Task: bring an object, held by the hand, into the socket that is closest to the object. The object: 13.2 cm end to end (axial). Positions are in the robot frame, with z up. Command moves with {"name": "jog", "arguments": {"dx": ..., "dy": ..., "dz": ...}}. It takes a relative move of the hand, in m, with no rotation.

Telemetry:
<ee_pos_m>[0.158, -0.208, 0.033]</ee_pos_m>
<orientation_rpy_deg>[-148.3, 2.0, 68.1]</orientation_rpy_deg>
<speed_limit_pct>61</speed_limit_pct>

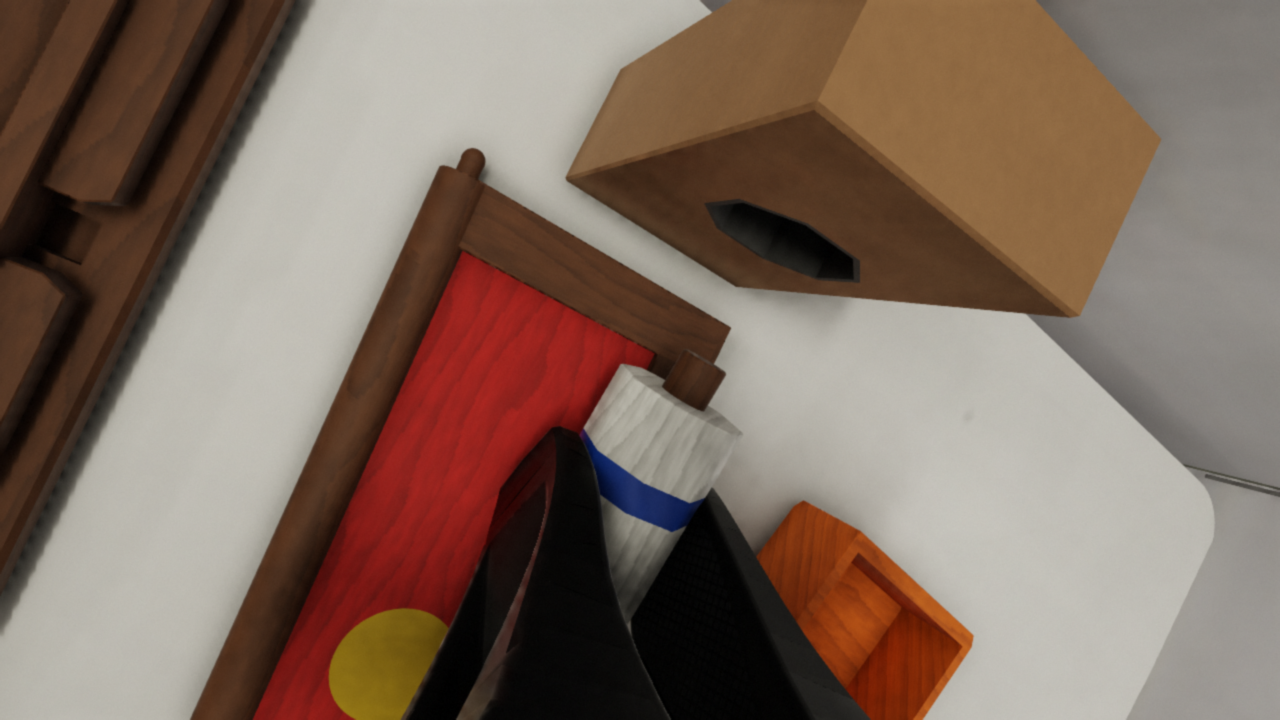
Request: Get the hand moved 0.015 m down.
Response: {"name": "jog", "arguments": {"dx": 0.000, "dy": 0.000, "dz": -0.015}}
